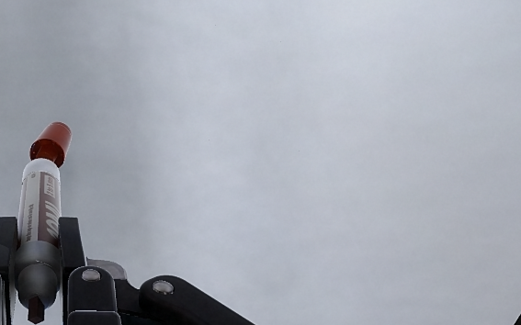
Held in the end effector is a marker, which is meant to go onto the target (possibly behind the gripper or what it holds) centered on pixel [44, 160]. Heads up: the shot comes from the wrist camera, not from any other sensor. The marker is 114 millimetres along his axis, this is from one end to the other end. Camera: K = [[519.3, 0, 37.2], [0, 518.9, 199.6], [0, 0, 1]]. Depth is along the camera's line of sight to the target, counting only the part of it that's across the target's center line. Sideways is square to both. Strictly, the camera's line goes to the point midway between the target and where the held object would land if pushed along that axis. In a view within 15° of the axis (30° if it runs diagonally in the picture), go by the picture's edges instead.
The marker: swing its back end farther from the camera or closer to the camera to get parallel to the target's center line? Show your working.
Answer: Leading end at (41, 175)
50 mm back along its center line: (39, 221)
If it were straight, that would be at (7, 239)
The difference has a component of 26.3 px closer to the camera
At about 1.83 px/mm, that's 26.3 / 1.83 = 14.4 mm
Its back end leans asin(14.4 / 50) = 17° that way, so its leading end points farther from the camera
So: farther
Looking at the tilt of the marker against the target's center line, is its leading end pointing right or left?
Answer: left
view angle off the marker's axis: 22°
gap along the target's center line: 9.1 mm
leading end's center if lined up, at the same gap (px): (38, 170)
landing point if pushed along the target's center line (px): (46, 165)
